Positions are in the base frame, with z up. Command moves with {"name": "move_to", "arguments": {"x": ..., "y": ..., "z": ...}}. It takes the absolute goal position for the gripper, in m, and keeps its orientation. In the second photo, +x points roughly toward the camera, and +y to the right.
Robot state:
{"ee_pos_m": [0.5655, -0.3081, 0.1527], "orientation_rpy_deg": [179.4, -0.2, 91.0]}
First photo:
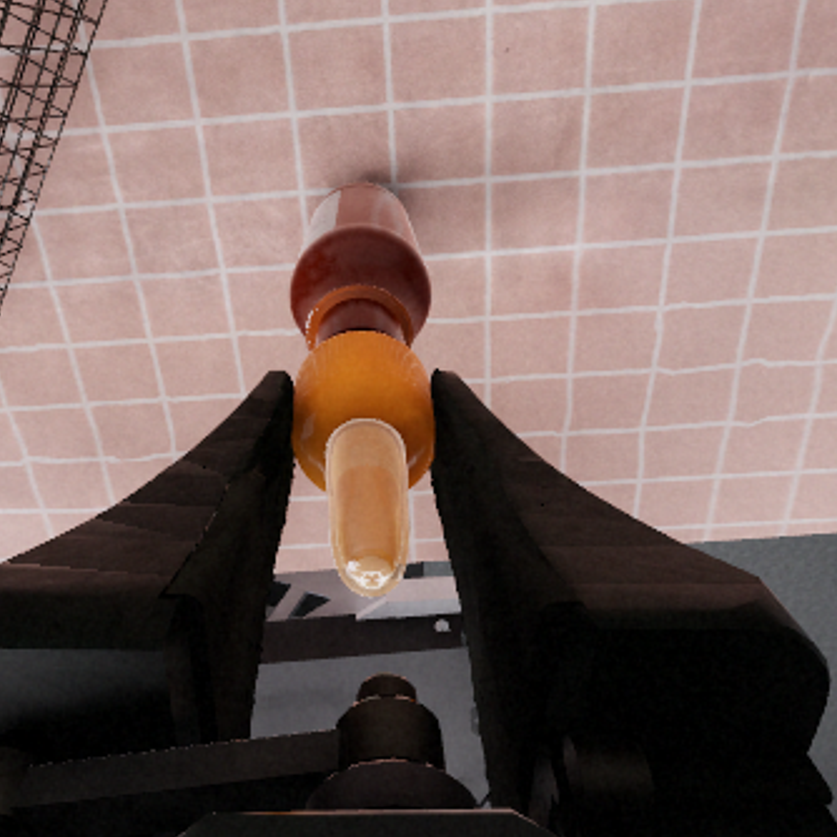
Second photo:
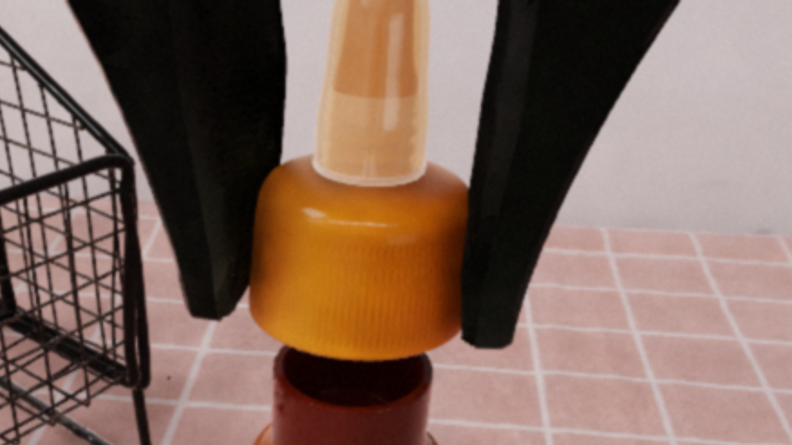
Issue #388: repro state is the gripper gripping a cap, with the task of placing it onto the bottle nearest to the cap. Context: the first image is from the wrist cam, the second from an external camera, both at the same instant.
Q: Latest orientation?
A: [179.4, -0.2, 91.0]
